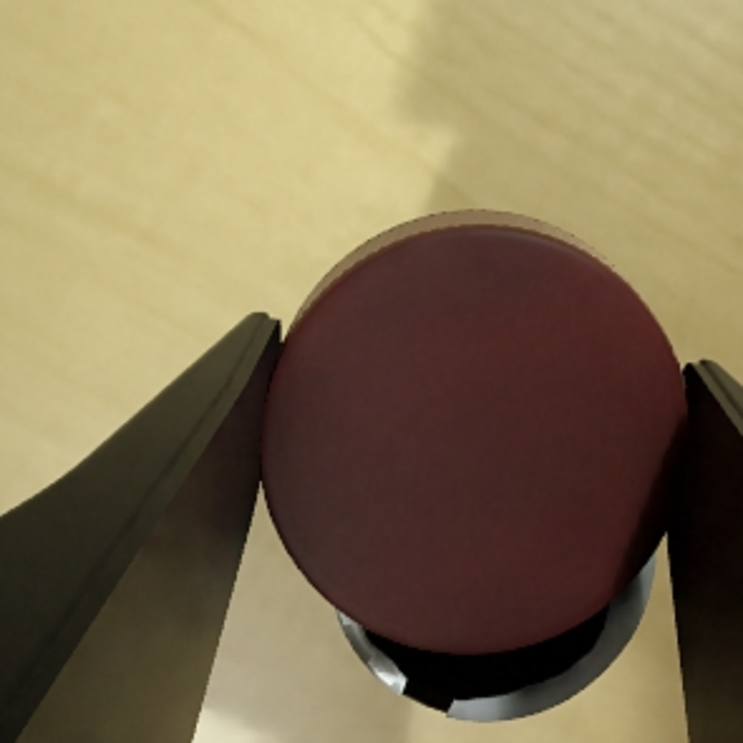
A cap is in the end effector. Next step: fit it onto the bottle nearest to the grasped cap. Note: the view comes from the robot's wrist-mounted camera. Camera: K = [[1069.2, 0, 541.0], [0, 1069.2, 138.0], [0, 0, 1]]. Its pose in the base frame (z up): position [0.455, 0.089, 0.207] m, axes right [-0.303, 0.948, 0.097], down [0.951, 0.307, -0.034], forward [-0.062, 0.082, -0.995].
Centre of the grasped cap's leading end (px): (473, 408)
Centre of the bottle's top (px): (494, 555)
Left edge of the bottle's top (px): (327, 587)
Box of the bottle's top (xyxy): [327, 388, 657, 723]
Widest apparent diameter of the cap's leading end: 403 px
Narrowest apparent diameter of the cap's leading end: 389 px
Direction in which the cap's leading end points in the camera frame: [-0.11, -0.03, 0.99]
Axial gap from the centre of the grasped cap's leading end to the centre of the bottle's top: 8.3 mm
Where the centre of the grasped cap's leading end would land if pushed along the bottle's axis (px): (471, 391)

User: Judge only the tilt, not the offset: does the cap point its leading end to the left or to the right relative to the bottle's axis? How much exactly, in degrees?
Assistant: 0 degrees

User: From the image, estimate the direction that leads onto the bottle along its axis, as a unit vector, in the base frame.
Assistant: [0.00, 0.00, -1.00]

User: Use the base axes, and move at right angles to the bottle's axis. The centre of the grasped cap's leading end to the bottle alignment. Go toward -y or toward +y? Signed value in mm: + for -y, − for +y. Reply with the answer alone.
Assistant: -7.9

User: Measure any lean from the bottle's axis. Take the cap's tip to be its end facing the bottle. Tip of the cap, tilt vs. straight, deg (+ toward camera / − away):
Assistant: 4°

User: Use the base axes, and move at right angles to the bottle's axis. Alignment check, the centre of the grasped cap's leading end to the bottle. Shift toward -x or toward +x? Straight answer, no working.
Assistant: +x

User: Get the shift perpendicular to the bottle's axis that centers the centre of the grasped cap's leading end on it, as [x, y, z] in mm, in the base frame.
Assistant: [16.2, 7.9, 0.0]

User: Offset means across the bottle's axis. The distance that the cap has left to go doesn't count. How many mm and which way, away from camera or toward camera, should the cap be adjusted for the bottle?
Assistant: 18.0 mm away from the camera.

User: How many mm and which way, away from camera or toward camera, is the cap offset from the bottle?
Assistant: 18.0 mm toward the camera.
